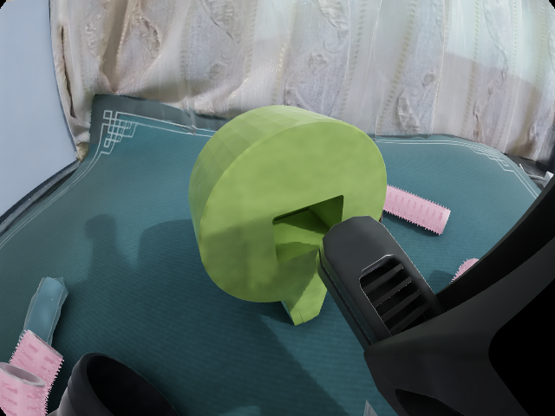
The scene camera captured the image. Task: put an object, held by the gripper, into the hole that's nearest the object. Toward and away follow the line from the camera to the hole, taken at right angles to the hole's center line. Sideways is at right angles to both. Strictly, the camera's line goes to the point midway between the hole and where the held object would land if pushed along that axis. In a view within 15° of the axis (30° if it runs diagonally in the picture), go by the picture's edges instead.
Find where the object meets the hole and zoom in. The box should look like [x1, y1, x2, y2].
[230, 120, 460, 350]
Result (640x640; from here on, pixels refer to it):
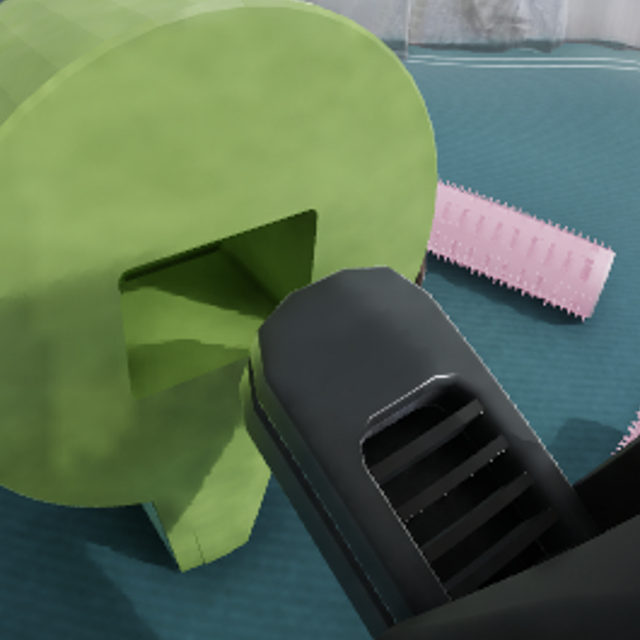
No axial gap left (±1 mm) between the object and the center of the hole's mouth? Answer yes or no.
no
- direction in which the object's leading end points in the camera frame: [-0.43, -0.72, 0.55]
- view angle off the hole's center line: 49°
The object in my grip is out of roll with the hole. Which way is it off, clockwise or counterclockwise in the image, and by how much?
Counterclockwise, by 4°.
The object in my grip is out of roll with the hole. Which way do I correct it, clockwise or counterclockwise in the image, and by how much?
Clockwise, by 4°.
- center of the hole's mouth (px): (225, 306)
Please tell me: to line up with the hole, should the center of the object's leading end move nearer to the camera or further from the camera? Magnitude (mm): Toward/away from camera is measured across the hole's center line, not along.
further, 0.2 mm
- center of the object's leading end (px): (302, 315)
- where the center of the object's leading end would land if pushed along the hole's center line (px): (258, 272)
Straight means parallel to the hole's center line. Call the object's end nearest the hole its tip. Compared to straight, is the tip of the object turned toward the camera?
Yes
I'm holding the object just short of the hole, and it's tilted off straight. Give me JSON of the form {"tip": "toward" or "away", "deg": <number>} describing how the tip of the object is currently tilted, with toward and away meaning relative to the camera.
{"tip": "toward", "deg": 16}
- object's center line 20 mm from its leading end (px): (404, 462)
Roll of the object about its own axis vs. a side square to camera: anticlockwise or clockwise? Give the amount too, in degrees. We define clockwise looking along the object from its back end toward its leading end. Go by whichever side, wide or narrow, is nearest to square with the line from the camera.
clockwise, 28°
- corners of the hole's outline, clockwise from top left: (117, 272), (318, 206), (305, 331), (132, 402)
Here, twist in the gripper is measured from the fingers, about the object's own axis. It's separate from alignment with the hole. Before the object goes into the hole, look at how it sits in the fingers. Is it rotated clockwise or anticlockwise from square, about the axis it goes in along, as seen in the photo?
It's rotated anticlockwise from square.
